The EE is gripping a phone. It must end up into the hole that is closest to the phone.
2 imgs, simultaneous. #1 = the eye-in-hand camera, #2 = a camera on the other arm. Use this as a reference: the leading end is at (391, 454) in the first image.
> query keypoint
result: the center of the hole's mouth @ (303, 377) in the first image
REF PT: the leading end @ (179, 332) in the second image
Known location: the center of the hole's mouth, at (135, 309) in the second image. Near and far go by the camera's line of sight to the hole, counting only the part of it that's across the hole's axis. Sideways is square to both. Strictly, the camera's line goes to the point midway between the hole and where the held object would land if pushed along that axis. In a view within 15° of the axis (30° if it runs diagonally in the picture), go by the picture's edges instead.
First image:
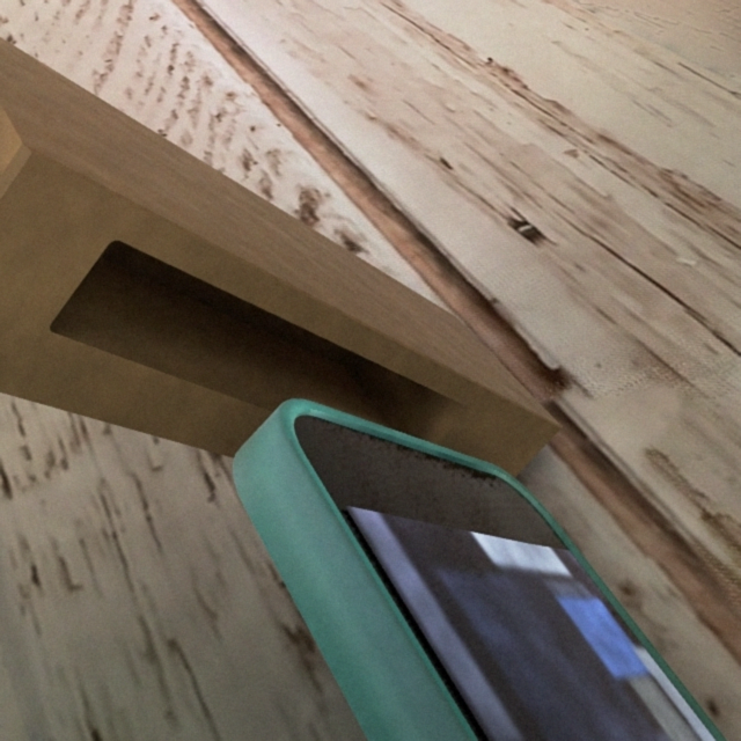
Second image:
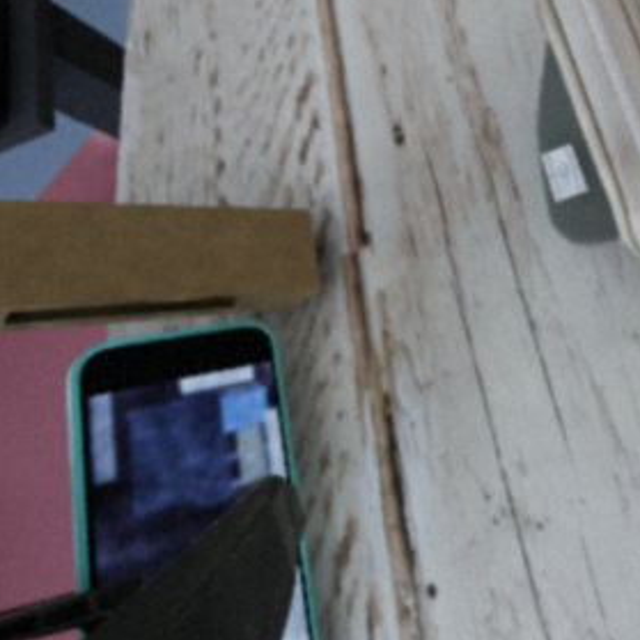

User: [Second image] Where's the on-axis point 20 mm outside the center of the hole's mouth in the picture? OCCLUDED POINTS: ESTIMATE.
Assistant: (136, 356)

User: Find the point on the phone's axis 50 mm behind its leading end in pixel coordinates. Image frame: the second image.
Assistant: (191, 453)

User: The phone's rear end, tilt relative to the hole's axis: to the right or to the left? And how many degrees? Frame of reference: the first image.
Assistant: Left, 3°

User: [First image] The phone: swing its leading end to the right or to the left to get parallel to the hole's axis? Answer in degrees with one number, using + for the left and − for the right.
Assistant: 3

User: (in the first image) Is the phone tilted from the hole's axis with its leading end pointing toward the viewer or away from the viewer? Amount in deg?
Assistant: Toward, 5°

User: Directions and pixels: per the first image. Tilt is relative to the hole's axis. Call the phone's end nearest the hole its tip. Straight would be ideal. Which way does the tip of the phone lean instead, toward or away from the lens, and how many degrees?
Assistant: Toward the lens, 5°

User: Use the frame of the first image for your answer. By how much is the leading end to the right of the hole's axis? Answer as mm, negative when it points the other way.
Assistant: 4.0

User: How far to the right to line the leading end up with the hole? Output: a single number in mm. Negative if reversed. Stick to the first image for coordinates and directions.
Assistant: -4.0

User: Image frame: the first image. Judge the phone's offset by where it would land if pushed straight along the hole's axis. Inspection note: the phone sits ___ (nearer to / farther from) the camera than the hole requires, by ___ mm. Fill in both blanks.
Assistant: Farther from, 15.9 mm

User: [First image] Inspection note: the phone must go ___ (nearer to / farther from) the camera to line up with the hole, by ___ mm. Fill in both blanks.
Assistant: Nearer to, 15.9 mm

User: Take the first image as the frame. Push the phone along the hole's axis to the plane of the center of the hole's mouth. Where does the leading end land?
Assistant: (358, 411)

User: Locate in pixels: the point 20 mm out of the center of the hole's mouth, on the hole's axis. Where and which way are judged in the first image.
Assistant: (365, 464)

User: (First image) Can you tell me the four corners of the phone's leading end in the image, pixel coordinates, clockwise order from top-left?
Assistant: (285, 389), (501, 464), (464, 499), (237, 440)

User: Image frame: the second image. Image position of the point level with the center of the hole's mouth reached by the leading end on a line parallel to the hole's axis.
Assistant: (178, 307)

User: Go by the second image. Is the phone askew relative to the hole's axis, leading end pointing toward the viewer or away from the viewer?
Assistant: Toward

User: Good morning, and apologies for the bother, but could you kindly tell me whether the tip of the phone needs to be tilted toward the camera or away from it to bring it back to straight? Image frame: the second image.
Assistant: Away

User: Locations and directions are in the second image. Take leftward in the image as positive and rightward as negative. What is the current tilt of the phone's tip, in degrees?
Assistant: 2°
